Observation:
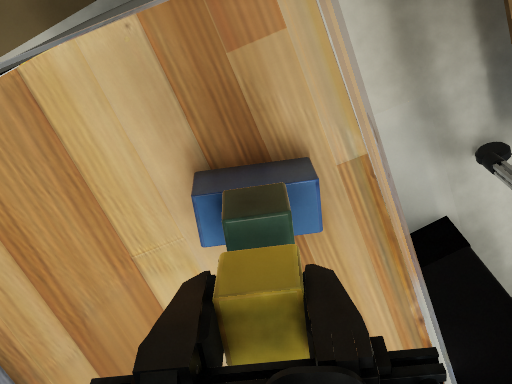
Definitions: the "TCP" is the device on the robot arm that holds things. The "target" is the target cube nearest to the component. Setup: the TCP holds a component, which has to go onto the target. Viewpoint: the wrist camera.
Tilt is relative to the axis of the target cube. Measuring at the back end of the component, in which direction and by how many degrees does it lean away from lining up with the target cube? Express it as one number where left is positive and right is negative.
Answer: +4°

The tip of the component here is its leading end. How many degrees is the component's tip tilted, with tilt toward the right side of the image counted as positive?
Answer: 4°

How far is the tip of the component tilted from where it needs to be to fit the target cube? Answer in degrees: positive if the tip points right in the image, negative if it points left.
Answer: +4°
